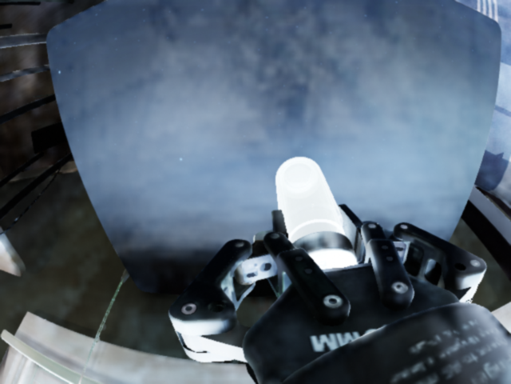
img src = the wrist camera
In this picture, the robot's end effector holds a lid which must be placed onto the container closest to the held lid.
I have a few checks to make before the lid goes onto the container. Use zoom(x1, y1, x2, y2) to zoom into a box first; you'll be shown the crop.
zoom(280, 190, 380, 290)
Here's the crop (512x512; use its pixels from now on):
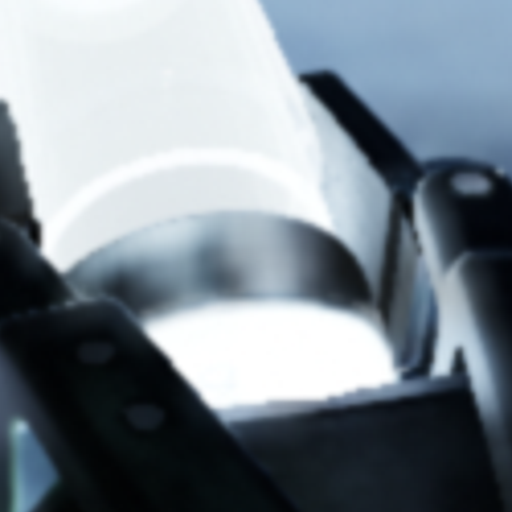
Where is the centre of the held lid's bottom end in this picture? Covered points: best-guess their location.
[194, 332]
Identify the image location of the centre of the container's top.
[182, 272]
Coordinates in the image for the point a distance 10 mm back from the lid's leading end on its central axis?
[210, 398]
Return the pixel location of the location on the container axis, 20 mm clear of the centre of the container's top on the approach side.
[210, 397]
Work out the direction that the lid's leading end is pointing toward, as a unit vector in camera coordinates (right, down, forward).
[-0.01, -0.60, 0.80]
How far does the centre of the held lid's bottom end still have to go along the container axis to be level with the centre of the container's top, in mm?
4.2 mm
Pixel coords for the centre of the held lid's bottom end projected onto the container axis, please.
[187, 296]
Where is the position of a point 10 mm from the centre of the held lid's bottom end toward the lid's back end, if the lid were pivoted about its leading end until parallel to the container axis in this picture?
[208, 393]
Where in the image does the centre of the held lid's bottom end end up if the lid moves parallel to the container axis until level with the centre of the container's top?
[189, 307]
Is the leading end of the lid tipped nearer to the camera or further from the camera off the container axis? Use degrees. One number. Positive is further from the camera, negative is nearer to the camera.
-6.0
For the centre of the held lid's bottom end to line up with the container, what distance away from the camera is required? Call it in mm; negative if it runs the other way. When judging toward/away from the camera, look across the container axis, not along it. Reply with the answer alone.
-6.5
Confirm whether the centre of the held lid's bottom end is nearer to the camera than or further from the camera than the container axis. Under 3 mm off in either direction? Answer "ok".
Further
